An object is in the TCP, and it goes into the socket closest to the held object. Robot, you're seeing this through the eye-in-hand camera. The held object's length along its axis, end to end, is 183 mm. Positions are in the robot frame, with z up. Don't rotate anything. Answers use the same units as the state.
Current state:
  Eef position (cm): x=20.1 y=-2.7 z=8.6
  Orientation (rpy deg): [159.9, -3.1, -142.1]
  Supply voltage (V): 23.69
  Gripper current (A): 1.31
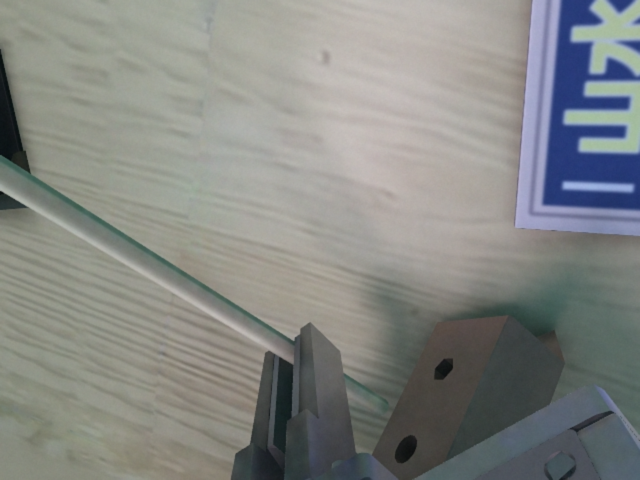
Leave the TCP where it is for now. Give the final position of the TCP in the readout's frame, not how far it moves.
x=20.1 y=-2.7 z=8.6
